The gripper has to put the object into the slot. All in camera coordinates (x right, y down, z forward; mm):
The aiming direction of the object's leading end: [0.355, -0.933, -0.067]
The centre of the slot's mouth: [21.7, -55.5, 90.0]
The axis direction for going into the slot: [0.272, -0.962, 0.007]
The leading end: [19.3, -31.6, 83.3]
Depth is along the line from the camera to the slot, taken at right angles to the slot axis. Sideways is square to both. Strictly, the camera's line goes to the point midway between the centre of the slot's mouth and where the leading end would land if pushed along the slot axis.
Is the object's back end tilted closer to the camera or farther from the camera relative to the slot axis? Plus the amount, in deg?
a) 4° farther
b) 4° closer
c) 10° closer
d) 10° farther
a
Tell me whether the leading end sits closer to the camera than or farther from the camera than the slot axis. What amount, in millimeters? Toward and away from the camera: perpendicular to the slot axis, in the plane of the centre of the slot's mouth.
Closer, 6.0 mm
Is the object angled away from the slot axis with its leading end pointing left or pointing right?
Right
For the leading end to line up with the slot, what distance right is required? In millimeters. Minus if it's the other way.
-4.8
